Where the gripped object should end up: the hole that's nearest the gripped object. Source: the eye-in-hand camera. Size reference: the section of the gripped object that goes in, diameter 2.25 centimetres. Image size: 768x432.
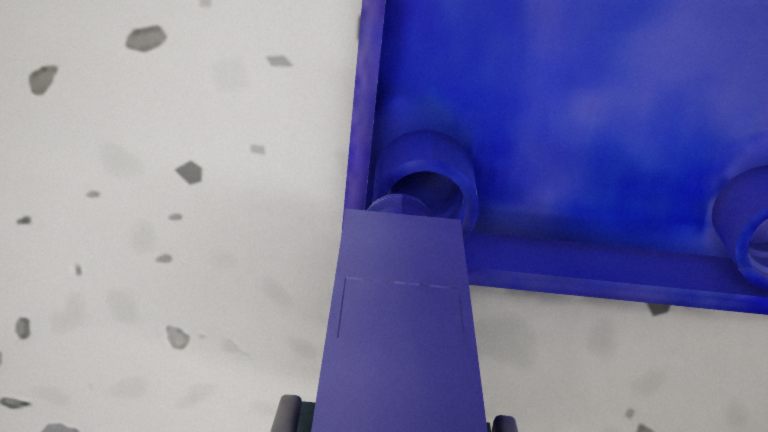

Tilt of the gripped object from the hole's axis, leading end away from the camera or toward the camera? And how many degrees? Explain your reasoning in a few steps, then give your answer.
If it were straight, the gripped object would be seen about 27° from end-on
It's seen about 25° from end-on
Its rear end leans 27 - 25 = 2° toward the camera, so its leading end points away from the camera
Final answer: 2° away
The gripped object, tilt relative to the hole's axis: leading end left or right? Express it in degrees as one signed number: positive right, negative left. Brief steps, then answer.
Leading end at (398, 225)
50 mm back along its center line: (396, 312)
If it were straight, that would be at (395, 319)
The difference has a component of 1.1 px right
At about 4.17 px/mm, that's 1.1 / 4.17 = 0.3 mm
Its rear end leans asin(0.3 / 50) = 0° that way
Final answer: 0
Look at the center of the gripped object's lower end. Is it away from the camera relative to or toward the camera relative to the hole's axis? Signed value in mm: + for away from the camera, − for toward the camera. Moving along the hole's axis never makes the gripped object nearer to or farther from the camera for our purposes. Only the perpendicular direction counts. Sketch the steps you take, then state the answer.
Leading end at (398, 225), hole at (425, 208)
Gap along the axis ≈ 16.4 mm
Pushed straight in, it lands at (399, 201)
Its miss has a component of 7.6 px toward the camera
Scale that way ≈ 2.95 px/mm
Offset = 7.6 / 2.95 = 2.6 mm
Final answer: -2.6
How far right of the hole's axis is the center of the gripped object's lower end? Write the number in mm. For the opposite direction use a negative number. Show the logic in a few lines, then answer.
Leading end at (398, 225), hole at (425, 208)
Gap along the axis ≈ 16.4 mm
Pushed straight in, it lands at (399, 201)
Its miss has a component of 26.0 px left
Scale that way ≈ 3.27 px/mm
Offset = 26.0 / 3.27 = 8.0 mm
Final answer: -8.0
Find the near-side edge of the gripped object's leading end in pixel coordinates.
(398, 192)
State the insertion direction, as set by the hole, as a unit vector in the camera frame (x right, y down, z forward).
[0.03, -0.44, 0.90]
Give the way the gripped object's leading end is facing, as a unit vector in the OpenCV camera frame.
[0.02, -0.41, 0.91]
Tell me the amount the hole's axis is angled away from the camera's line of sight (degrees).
26
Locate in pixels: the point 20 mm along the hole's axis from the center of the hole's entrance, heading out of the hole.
(426, 239)
